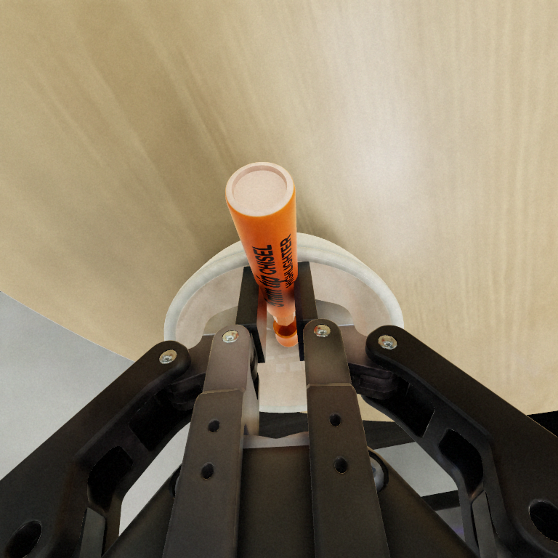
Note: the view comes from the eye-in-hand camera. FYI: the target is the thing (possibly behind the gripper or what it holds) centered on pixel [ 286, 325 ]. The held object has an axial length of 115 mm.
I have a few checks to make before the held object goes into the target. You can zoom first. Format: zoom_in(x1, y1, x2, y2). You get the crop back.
zoom_in(230, 270, 330, 370)
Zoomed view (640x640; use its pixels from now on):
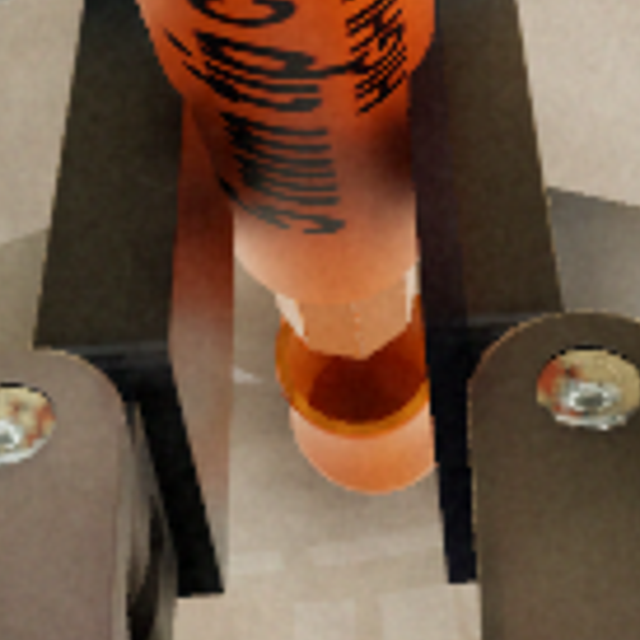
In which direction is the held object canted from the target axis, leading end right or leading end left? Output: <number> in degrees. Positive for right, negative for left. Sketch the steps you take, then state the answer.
Leading end at x=347, y=291
50 mm back along its center line: x=310, y=96
If it were straight, that would be at x=305, y=96
The difference has a component of 5.0 px right
At about 14.06 px/mm, that's 5.0 / 14.06 = 0.4 mm
Its rear end leans asin(0.4 / 50) = 0° that way
Answer: 0
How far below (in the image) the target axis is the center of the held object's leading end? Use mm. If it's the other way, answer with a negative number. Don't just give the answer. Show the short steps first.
Leading end at x=347, y=291, target at x=358, y=352
Gap along the axis ≈ 16.2 mm
Pushed straight in, it lands at x=356, y=334
Its miss has a component of 18.0 px up in the image
Scale that way ≈ 9.47 px/mm
Offset = 18.0 / 9.47 = 1.9 mm
Answer: -1.9
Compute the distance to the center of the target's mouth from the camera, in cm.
19.3 cm
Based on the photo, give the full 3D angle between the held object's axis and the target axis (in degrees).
0°
